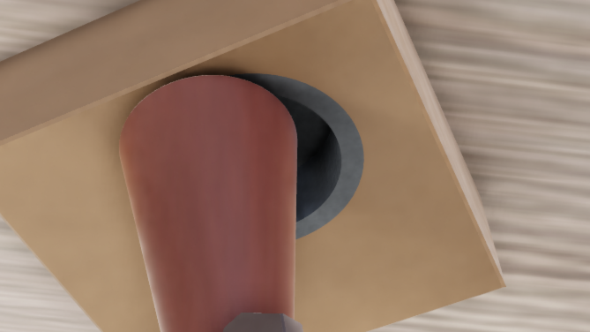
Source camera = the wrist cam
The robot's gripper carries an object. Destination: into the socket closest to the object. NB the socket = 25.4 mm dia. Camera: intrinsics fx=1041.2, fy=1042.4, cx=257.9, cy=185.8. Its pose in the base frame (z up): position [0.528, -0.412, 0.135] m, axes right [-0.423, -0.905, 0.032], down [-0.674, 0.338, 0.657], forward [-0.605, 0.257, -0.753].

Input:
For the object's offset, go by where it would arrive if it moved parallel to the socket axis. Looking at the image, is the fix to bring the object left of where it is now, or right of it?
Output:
The fix is to bring it right.

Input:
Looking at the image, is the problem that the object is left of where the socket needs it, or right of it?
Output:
It's left of it.

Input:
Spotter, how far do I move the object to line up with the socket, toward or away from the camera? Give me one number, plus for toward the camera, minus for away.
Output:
-5 mm

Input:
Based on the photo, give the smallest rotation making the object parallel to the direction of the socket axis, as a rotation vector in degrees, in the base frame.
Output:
[-3, 3, 0]

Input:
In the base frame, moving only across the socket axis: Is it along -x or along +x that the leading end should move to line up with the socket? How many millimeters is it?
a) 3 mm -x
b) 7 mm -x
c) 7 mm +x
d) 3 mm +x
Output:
b

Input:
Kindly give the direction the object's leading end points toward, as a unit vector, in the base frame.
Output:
[0.05, 0.05, -1.00]

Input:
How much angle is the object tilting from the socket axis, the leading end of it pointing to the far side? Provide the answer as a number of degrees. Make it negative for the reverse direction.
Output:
-1

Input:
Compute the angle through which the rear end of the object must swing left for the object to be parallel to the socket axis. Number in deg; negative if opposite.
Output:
+4

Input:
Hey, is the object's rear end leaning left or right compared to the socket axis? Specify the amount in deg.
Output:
4° right

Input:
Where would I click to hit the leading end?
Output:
(208,145)

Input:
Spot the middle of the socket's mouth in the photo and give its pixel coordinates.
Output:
(251,166)

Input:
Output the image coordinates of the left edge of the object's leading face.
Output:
(119,150)

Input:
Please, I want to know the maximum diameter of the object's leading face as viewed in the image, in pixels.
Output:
178

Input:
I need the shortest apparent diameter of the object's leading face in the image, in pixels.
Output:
136

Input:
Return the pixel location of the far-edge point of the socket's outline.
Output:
(251,232)

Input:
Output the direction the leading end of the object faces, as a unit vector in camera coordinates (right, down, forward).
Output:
[-0.10, -0.67, 0.73]

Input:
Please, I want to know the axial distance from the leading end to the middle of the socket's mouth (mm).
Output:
1

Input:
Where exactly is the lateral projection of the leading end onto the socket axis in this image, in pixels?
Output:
(251,172)

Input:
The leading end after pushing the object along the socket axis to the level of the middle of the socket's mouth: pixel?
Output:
(208,139)
